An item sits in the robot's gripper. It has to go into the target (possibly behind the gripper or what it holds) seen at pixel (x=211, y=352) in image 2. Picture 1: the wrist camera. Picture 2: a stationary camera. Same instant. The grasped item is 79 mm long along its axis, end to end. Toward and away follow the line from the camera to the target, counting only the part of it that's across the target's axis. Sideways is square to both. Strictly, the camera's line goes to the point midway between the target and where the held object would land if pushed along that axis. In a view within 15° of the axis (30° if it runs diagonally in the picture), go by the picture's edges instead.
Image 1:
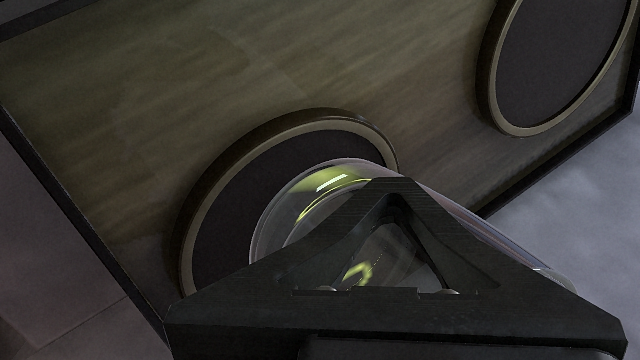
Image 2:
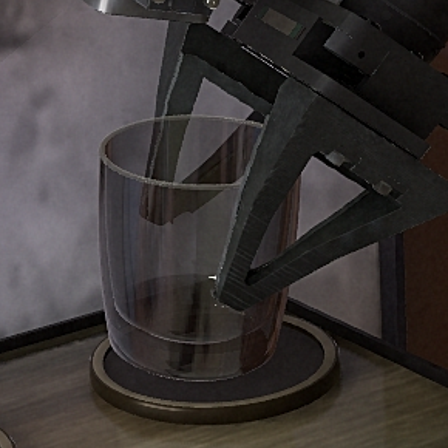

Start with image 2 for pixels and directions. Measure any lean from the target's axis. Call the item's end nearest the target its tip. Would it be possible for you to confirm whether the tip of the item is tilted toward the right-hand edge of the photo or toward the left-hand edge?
It is tilted toward the left-hand edge.
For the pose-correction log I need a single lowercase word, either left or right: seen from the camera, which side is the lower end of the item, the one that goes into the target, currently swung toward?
left
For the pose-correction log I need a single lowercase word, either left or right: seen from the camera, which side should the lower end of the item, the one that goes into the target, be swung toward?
right
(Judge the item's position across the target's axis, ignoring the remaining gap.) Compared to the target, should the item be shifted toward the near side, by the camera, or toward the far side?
Toward the far side, 2.3 mm.
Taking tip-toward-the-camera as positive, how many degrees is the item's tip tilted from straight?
-6 degrees
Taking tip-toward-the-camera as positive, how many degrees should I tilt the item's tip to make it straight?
6 degrees
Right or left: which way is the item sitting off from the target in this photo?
left
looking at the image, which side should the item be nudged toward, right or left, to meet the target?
right
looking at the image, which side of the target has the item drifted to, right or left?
left
